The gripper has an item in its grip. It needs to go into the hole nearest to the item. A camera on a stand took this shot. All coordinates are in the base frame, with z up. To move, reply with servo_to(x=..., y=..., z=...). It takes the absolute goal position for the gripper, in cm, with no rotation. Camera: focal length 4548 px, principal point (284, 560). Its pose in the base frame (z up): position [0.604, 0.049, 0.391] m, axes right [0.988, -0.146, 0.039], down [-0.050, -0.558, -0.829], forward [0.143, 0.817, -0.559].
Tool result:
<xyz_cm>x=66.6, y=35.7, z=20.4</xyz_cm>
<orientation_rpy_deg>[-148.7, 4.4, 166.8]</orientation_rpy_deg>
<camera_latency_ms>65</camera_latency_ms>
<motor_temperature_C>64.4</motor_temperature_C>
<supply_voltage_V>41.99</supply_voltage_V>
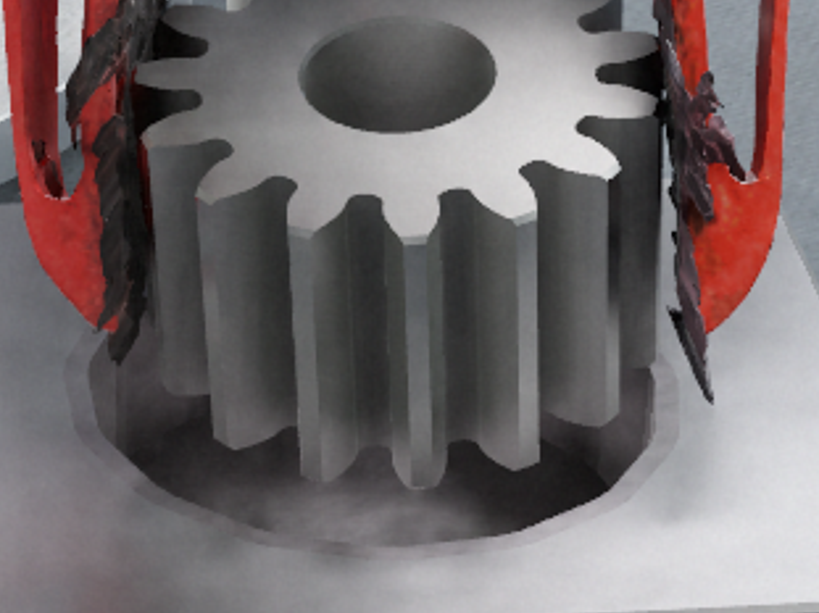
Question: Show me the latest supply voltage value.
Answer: 41.99 V
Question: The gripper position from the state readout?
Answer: x=66.6, y=35.7, z=20.4
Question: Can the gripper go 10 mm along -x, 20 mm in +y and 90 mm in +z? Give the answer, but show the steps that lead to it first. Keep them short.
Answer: Now at x=66.6, y=35.7, z=20.4
Move by x=-1.0, y=2.0, z=9.0
x: 66.6 - 1.0 = 65.6
y: 35.7 + 2.0 = 37.7
z: 20.4 + 9.0 = 29.4
Final answer: servo_to(x=65.6, y=37.7, z=29.4)
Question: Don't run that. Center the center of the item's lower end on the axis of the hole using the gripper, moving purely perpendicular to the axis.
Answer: servo_to(x=66.3, y=35.4, z=20.4)
